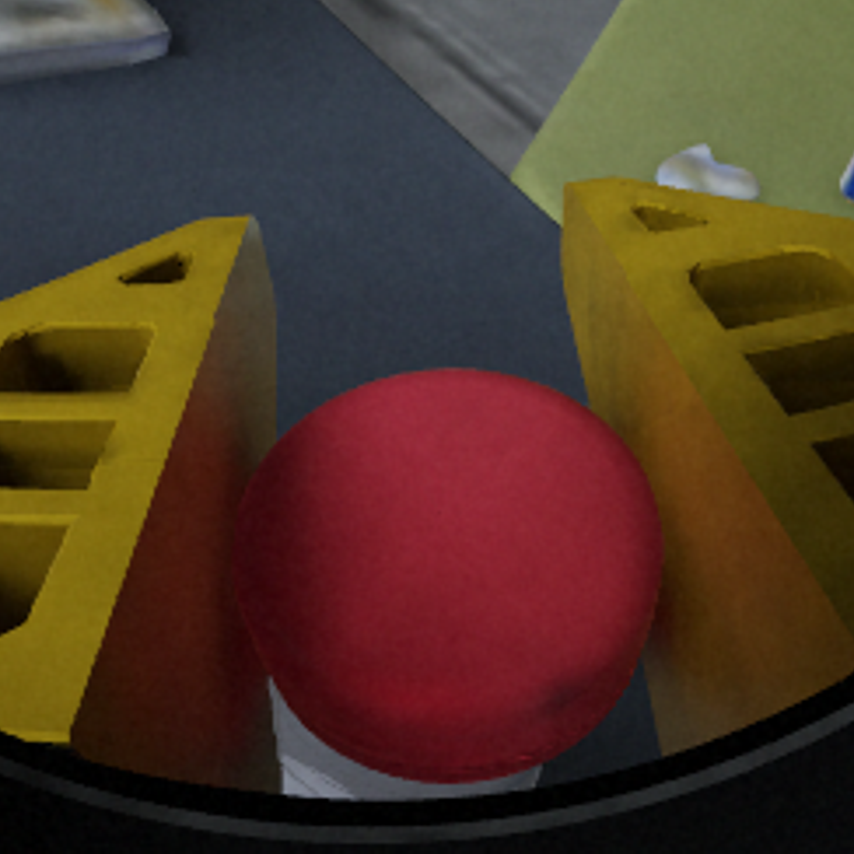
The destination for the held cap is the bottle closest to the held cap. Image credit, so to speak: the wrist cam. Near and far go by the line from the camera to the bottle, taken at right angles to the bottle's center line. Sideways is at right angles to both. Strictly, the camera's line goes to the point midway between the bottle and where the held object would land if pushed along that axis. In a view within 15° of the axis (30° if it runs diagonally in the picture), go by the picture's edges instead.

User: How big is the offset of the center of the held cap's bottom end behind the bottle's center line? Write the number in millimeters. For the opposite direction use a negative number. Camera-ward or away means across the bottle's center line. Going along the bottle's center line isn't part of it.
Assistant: 0

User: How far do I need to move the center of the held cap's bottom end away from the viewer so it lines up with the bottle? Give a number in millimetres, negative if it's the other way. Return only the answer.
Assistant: 0

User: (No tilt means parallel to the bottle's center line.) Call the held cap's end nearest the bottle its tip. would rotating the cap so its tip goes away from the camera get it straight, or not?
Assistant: no

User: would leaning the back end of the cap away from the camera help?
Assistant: yes

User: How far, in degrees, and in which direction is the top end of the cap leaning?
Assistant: 14° to the left

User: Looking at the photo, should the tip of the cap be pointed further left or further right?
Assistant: It should be pointed further left.

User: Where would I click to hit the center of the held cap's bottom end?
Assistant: (453, 613)

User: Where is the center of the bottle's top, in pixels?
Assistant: (426, 652)

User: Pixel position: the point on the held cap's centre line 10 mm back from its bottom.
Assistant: (448, 563)

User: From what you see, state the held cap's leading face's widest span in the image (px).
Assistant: 383

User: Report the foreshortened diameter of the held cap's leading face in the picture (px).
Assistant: 321

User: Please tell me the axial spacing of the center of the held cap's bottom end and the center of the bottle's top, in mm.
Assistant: 7

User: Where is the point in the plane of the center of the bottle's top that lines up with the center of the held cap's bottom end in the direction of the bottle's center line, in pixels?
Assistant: (425, 652)
